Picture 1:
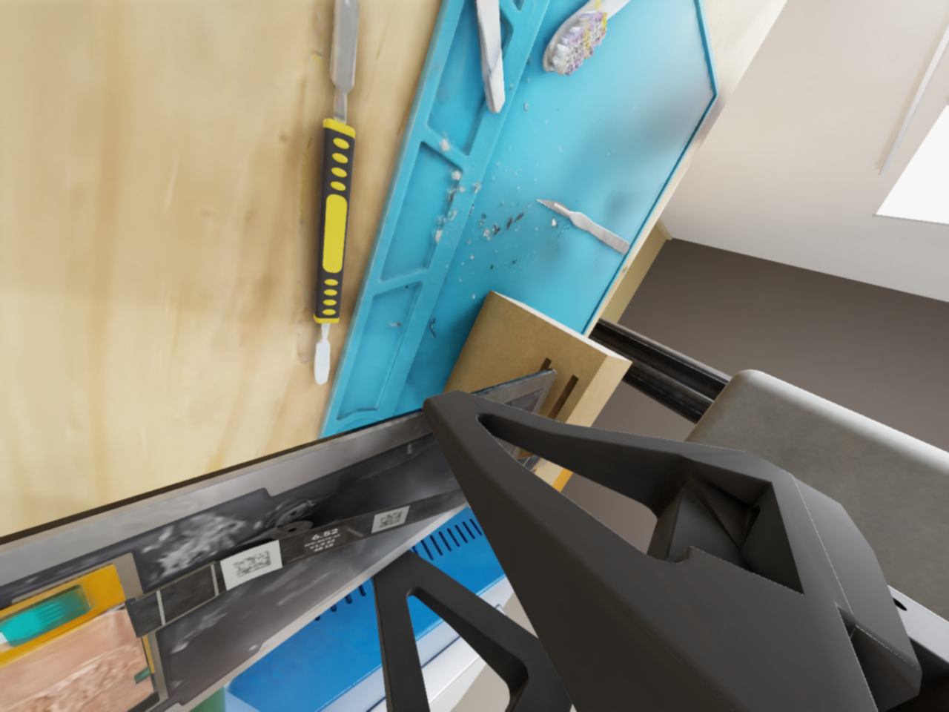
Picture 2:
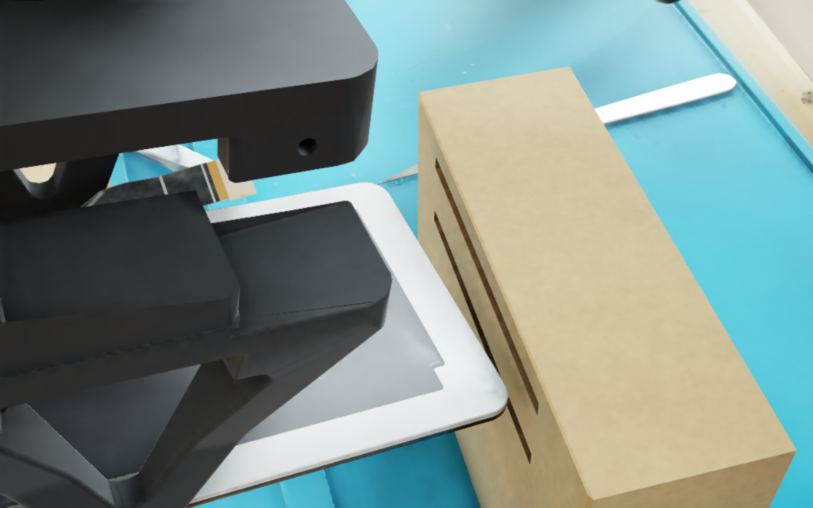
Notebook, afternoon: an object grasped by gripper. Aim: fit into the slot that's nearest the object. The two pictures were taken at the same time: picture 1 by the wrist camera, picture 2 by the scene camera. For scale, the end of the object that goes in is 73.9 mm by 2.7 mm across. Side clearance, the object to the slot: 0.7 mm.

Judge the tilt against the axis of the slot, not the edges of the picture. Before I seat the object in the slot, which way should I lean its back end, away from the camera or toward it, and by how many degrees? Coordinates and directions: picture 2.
Away from the camera, by 11.9 degrees.
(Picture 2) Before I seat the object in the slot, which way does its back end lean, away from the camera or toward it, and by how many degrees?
Toward the camera, by 11.9 degrees.
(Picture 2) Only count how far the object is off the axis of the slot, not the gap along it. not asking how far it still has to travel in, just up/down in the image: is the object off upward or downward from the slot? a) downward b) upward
a
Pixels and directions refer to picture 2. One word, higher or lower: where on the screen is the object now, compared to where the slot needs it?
lower
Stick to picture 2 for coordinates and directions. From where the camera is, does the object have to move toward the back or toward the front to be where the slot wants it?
front
